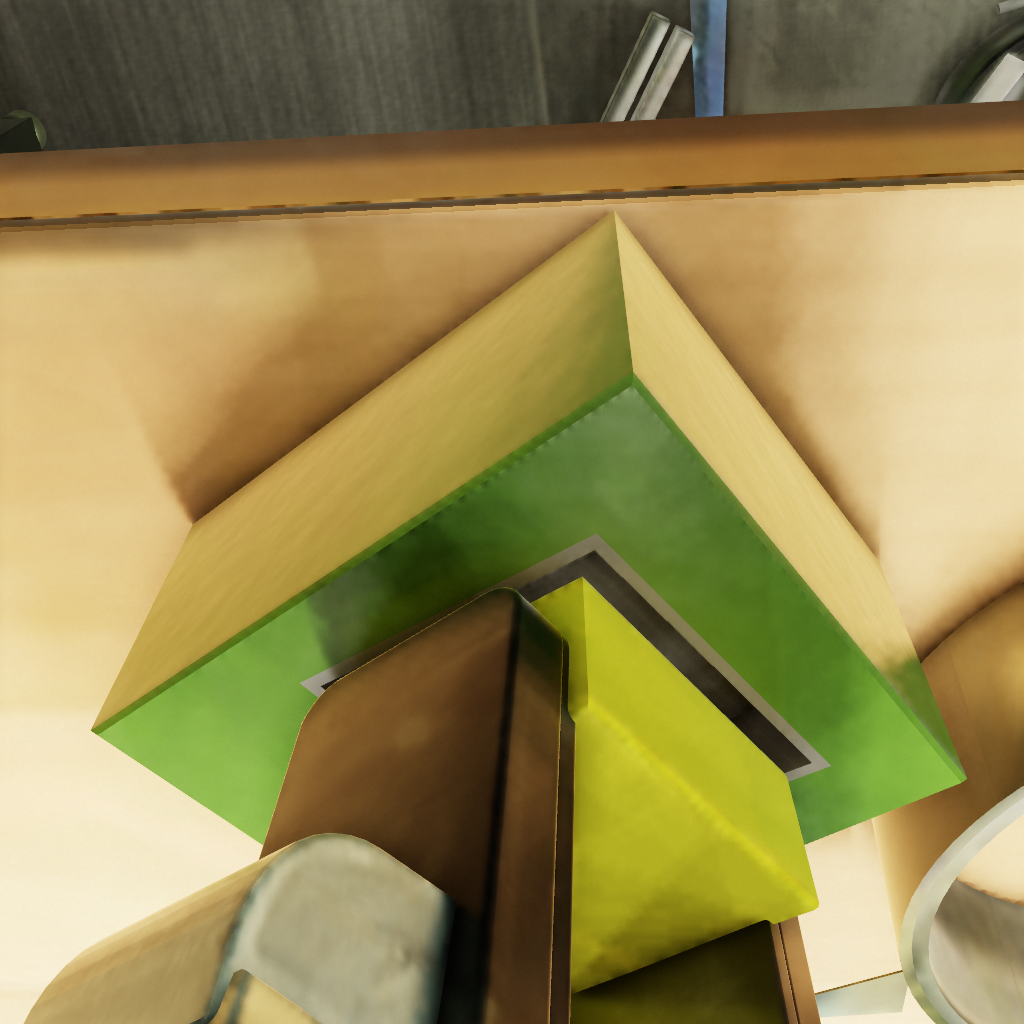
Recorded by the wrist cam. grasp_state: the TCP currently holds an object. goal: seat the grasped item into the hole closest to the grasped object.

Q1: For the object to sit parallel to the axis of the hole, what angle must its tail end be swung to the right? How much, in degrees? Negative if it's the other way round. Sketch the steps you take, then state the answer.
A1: Leading end at (564, 734)
10 mm back along its center line: (565, 827)
If it were straight, that would be at (564, 830)
The difference has a component of 1.7 px to the right
At about 12.38 px/mm, that's 1.7 / 12.38 = 0.1 mm
Its tail end leans asin(0.1 / 10) = 1° that way, so its leading end points to the left
So: -1

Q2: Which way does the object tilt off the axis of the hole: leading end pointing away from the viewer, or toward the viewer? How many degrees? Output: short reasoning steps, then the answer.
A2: If it were straight, the object would be seen about 49° from end-on
It's seen about 47° from end-on
Its tail end leans 49 - 47 = 2° toward the viewer, so its leading end points away from the viewer
So: away, 2 deg

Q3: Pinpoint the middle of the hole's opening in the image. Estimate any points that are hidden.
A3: (570, 725)

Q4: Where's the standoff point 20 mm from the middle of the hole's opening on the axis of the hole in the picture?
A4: (572, 932)

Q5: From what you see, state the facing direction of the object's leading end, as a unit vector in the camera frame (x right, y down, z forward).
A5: [0.03, -0.56, 0.83]

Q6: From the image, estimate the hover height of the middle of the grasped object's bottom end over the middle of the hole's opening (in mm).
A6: 1.2 mm

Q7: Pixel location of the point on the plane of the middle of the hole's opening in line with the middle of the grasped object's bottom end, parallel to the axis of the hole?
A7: (563, 724)
